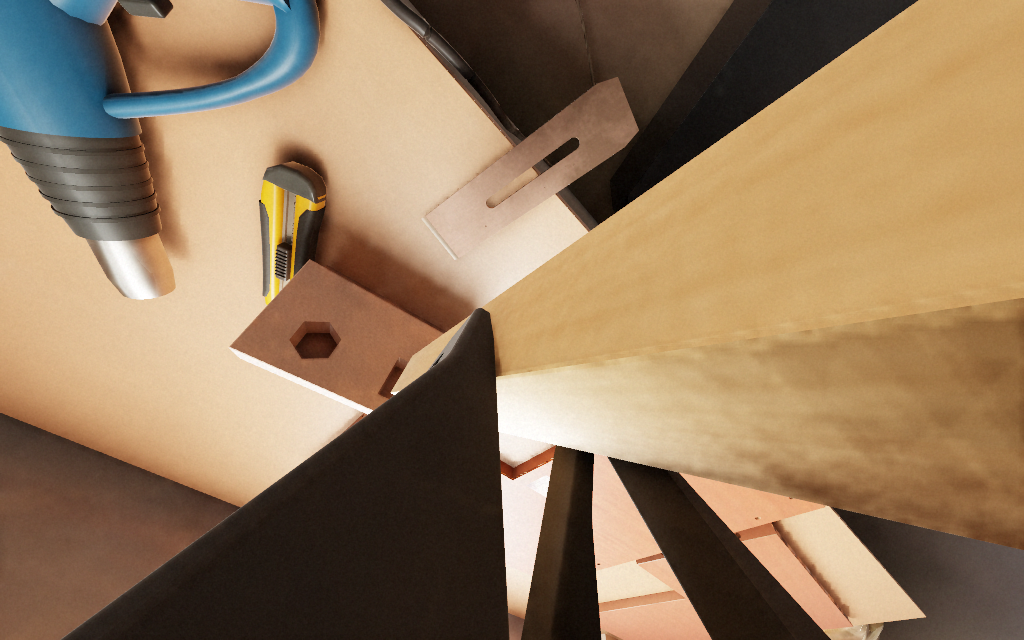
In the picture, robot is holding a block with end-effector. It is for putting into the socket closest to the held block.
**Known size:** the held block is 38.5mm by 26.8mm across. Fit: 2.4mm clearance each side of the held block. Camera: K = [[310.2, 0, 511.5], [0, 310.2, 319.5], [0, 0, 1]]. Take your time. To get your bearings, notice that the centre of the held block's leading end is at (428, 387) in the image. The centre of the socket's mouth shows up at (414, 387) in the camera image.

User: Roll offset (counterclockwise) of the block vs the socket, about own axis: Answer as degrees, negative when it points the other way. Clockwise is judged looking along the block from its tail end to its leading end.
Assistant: -1
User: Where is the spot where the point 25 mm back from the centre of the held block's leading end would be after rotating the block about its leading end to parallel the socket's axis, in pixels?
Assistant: (439, 381)
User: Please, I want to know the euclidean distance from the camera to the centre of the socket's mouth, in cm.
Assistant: 26.1 cm
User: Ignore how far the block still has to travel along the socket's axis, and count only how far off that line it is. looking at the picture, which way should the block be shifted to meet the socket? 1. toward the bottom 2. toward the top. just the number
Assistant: 2
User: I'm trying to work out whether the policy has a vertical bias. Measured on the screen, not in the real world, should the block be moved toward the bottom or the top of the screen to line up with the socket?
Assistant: Top
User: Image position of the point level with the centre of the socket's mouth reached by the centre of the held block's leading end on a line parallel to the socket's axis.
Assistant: (412, 396)
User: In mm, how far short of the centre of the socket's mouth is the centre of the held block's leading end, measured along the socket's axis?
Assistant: Hard to tell from nearly end-on: roughly 42 to 69 mm. A side view would help.
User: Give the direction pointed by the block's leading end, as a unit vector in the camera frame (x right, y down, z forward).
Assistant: [-0.45, 0.22, 0.87]
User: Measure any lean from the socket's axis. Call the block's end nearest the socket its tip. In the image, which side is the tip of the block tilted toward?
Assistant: Right
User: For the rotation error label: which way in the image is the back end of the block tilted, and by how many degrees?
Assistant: Left, 2°
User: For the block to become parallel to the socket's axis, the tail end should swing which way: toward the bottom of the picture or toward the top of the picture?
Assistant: up
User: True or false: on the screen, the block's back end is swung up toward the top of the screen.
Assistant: False
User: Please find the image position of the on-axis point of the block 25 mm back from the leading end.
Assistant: (437, 386)
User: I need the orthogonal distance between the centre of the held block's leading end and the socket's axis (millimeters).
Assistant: 7
